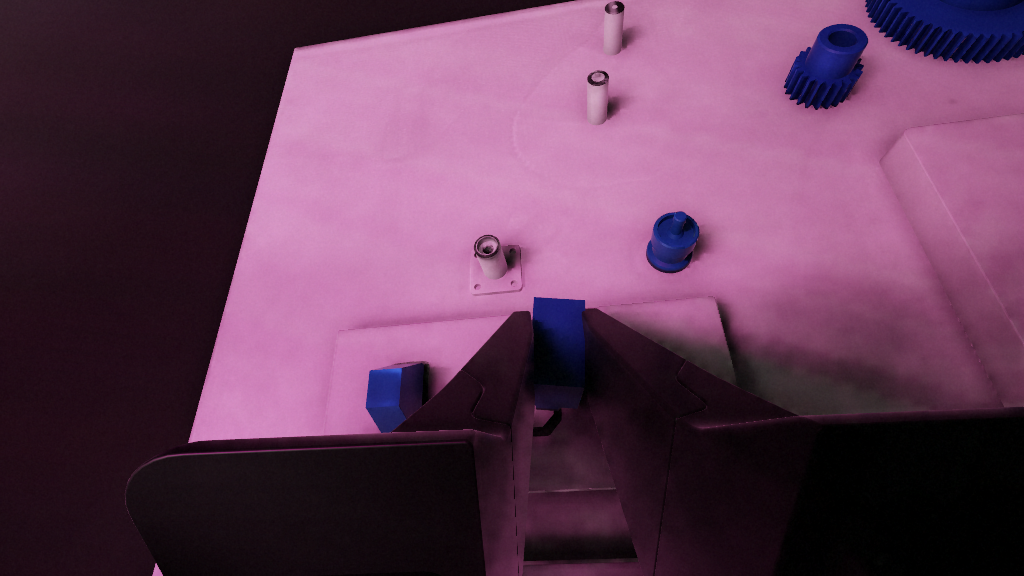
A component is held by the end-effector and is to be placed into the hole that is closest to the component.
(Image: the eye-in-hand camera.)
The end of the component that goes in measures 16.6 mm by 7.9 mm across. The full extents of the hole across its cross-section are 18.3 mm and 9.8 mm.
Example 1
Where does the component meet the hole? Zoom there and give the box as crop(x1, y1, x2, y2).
crop(470, 300, 620, 450)
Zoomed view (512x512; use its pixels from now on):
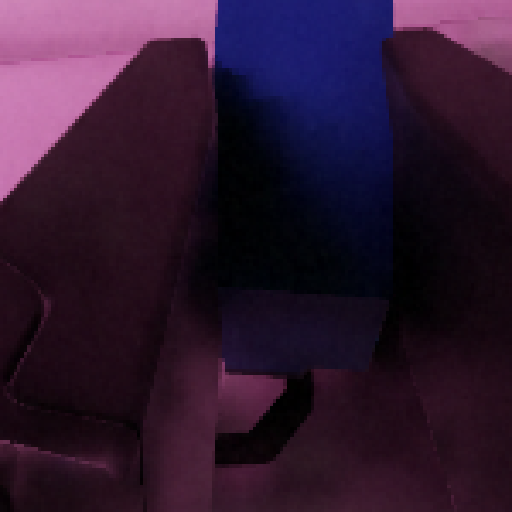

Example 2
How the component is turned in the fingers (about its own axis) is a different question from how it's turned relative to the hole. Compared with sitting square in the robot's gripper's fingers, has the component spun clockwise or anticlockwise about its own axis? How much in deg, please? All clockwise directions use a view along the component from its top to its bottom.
clockwise, 7°

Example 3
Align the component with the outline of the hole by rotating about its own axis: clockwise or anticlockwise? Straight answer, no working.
anticlockwise

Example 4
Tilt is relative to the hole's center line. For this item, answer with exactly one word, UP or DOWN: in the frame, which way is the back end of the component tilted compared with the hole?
UP

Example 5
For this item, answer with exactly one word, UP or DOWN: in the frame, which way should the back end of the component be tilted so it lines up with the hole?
DOWN

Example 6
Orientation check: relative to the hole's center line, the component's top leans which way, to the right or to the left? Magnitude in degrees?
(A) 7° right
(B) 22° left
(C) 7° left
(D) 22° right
A

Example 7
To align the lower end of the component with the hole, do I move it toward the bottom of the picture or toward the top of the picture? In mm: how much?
down, 2.6 mm

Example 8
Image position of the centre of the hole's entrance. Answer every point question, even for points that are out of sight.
(221, 319)

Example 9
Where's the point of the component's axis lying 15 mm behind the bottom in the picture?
(290, 202)

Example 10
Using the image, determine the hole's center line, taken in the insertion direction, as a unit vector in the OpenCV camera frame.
[0.15, 0.44, 0.89]

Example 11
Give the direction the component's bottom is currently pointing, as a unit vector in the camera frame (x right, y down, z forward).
[0.02, 0.51, 0.86]

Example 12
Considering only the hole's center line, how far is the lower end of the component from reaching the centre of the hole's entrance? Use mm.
Hard to tell when looking along the axis: roughly 0 to 11 mm. A side view would settle it.

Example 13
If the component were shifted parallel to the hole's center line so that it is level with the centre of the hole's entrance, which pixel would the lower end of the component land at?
(282, 285)

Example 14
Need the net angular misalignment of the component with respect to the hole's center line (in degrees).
8°
